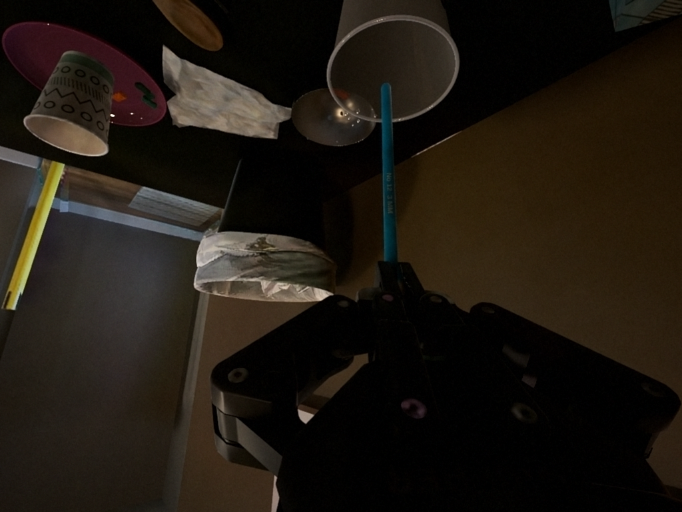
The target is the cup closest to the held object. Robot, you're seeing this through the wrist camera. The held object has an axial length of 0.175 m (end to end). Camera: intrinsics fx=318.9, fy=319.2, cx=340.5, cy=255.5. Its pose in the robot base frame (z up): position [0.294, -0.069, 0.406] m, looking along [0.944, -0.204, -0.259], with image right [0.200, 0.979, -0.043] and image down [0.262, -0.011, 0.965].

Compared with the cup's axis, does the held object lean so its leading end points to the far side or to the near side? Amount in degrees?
12 degrees to the far side
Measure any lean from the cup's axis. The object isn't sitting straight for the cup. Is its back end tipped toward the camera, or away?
Toward
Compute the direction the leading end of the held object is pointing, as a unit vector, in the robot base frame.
[0.21, -0.04, -0.98]
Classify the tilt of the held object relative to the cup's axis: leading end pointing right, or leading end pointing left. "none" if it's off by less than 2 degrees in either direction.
none
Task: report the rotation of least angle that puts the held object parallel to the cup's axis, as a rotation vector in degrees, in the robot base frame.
[2, 12, 0]
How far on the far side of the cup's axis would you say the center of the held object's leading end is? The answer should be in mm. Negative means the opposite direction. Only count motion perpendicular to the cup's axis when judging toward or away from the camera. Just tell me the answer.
0.1
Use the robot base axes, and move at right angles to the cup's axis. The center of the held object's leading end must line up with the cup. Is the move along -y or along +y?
+y
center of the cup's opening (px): (391, 80)
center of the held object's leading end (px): (386, 86)
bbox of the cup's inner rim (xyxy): [330, 21, 455, 120]
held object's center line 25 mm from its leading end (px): (386, 109)
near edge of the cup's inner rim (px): (391, 20)
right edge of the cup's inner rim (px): (455, 75)
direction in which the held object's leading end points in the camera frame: [0.05, -0.89, 0.46]
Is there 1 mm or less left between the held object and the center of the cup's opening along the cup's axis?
no
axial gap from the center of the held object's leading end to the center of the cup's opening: 5.8 mm
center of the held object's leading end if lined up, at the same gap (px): (391, 86)
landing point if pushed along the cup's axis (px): (386, 80)
